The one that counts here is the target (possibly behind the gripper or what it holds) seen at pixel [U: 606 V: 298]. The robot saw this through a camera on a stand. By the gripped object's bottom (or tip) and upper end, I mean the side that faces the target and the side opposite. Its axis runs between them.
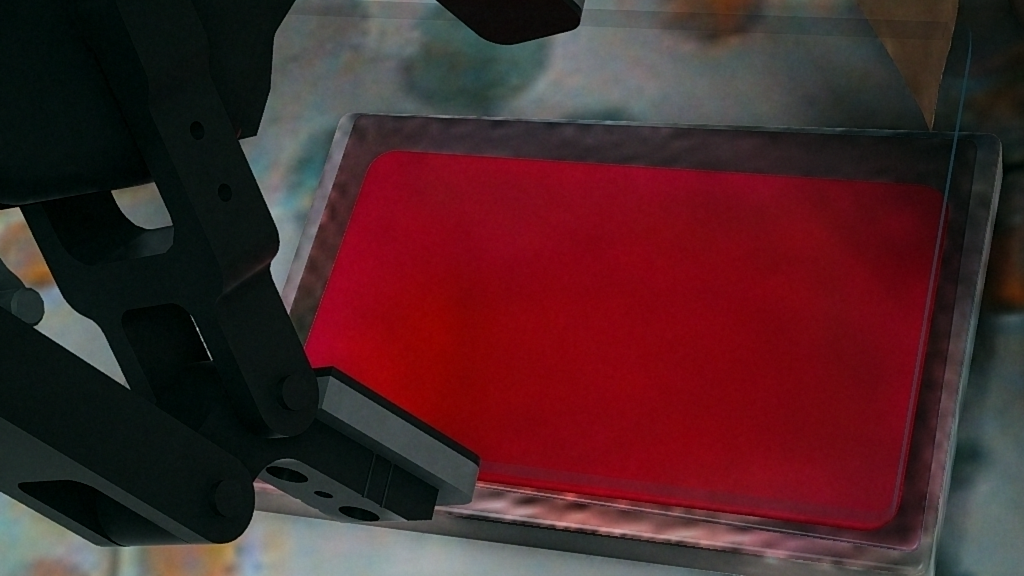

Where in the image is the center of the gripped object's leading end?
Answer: [549, 233]

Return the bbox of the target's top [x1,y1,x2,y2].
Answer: [236, 97, 981, 549]

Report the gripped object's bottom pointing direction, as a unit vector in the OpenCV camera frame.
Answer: [0.21, 0.43, 0.88]

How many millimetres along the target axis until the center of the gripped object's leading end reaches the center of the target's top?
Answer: 27 mm

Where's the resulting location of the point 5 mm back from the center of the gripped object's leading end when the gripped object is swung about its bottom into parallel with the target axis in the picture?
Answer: [542, 218]

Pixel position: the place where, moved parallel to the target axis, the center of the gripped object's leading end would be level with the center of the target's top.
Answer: [582, 313]

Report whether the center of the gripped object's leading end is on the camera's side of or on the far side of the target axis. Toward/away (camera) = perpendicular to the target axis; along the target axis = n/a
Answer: Camera's side

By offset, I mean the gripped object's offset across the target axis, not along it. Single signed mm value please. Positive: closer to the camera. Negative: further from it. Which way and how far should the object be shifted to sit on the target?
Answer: -1

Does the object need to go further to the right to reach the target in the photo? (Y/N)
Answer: Y

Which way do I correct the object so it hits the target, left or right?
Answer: right

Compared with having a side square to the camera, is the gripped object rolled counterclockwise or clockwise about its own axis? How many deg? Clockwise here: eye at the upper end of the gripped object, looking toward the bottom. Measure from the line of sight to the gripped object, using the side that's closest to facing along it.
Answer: Clockwise, 31.3°

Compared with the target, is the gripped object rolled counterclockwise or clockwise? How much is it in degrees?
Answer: Counterclockwise, 1.1°

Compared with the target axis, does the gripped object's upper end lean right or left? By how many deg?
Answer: Right, 0.4°

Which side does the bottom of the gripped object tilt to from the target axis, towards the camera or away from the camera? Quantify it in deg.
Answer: Away, 4.8°

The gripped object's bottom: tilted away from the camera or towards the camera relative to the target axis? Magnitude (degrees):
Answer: Away, 4.8°
